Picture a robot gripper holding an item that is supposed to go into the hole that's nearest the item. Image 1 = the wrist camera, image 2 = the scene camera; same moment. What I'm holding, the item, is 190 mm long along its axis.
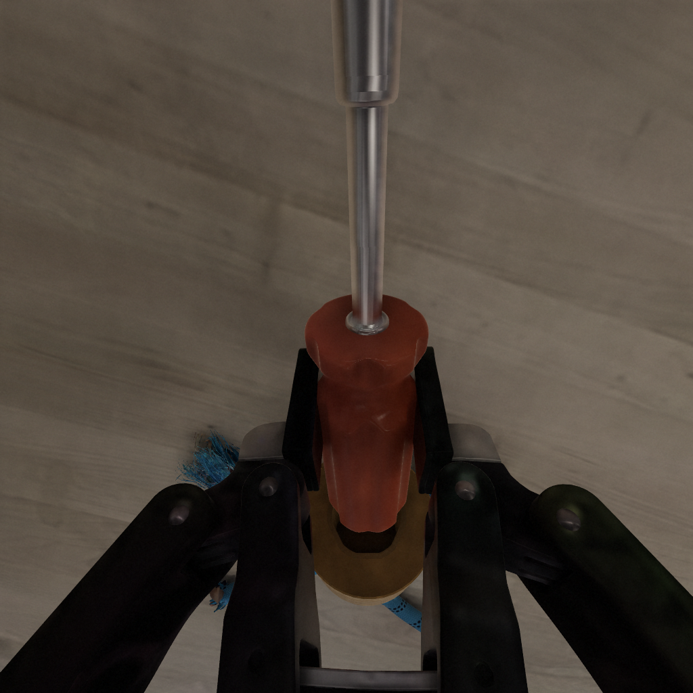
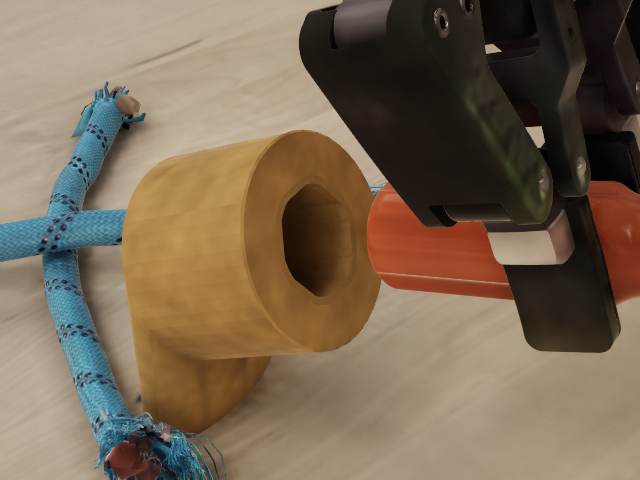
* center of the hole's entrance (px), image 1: x=366, y=514
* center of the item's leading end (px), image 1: x=367, y=498
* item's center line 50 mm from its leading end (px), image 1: x=367, y=416
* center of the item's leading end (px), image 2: x=388, y=230
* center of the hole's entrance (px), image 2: x=318, y=239
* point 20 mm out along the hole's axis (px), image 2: x=377, y=231
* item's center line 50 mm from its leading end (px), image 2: x=571, y=242
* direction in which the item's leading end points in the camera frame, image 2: [-0.84, -0.06, 0.54]
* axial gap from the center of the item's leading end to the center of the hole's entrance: 24 mm
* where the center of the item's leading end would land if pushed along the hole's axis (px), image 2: x=318, y=240
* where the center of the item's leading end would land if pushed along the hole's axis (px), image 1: x=366, y=514

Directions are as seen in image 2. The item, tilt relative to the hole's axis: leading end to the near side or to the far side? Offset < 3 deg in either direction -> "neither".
near side

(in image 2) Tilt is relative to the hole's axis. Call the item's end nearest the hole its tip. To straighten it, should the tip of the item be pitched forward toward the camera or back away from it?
The tip should be pitched back away from the camera.
